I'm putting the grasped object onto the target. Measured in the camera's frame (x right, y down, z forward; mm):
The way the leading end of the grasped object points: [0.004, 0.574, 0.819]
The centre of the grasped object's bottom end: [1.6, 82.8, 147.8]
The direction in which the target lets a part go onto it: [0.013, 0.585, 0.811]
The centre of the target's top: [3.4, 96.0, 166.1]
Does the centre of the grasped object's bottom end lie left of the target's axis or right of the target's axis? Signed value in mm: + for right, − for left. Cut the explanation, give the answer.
-1.6
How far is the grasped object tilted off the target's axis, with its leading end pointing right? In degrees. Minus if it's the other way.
-1
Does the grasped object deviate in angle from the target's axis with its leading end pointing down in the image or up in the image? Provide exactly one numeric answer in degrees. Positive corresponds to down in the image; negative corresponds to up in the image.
-1
